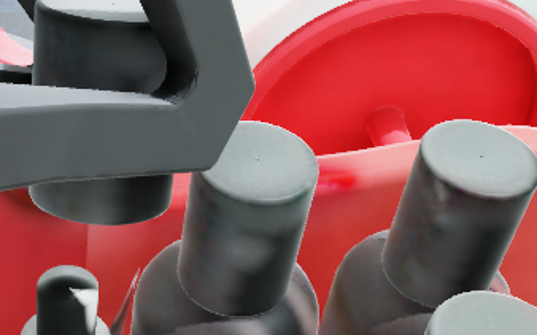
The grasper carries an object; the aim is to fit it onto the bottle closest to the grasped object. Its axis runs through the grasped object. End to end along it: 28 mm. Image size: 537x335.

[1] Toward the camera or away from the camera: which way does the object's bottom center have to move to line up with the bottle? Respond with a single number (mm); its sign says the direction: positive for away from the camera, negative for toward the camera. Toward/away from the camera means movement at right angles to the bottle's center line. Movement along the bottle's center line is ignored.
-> -9.3

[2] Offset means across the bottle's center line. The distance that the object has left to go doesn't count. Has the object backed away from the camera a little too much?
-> Yes
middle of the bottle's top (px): (67, 287)
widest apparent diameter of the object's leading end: 143 px
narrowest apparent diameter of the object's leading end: 56 px

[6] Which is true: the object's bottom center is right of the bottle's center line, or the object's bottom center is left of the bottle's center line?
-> right

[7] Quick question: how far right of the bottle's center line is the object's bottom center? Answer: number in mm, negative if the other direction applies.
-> 4.1
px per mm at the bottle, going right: 6.9
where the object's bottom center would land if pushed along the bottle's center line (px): (97, 243)

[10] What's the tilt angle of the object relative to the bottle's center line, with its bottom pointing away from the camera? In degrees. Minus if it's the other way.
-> -19
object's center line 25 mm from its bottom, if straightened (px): (109, 54)
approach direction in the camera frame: [-0.09, 0.70, 0.71]
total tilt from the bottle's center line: 19 degrees
